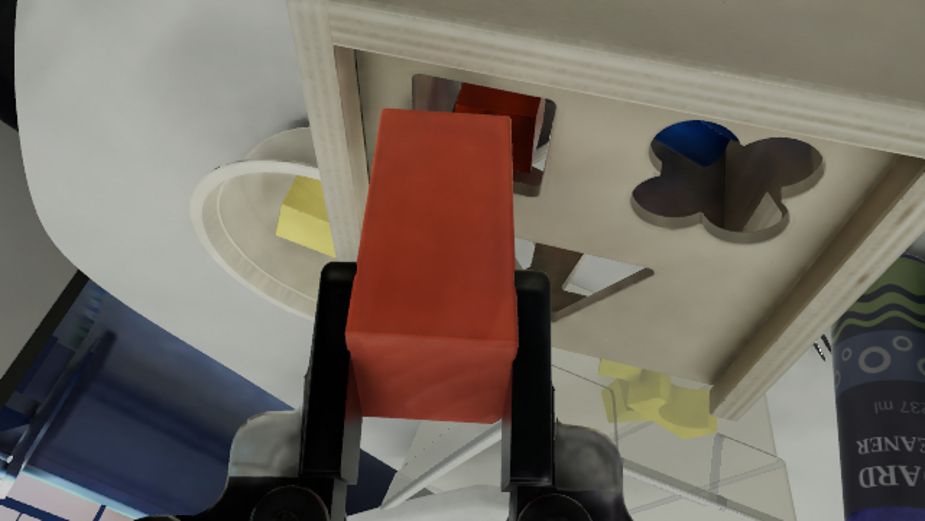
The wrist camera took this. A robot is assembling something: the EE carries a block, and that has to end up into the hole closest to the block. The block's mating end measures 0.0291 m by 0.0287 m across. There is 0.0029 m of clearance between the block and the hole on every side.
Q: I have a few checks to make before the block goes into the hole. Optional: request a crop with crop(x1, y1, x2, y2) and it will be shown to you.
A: crop(170, 0, 660, 490)
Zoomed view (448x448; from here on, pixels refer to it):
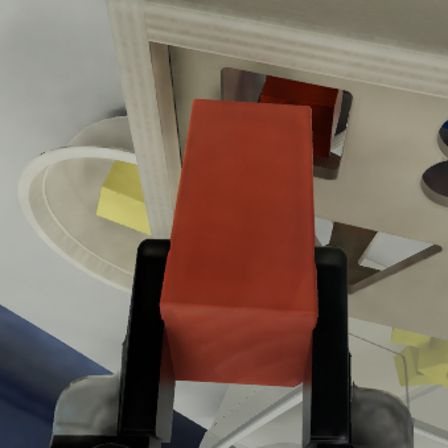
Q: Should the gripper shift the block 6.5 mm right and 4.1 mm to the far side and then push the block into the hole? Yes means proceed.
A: No. Swing the block's rear end 11° left and 8° to the far side, pivoting on its leading end. Then make that move, and slide it straight in.
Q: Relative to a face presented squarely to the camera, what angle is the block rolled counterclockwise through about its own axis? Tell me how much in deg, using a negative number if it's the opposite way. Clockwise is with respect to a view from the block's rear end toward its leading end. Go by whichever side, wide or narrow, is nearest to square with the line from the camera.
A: 1
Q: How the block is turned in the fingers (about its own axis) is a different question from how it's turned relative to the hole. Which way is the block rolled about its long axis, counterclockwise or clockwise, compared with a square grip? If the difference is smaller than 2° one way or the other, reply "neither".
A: neither
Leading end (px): (250, 145)
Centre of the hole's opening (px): (282, 127)
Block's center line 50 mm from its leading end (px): (239, 307)
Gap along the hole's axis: 13.7 mm
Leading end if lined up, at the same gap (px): (270, 163)
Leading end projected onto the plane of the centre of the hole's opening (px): (263, 109)
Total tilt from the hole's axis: 13°
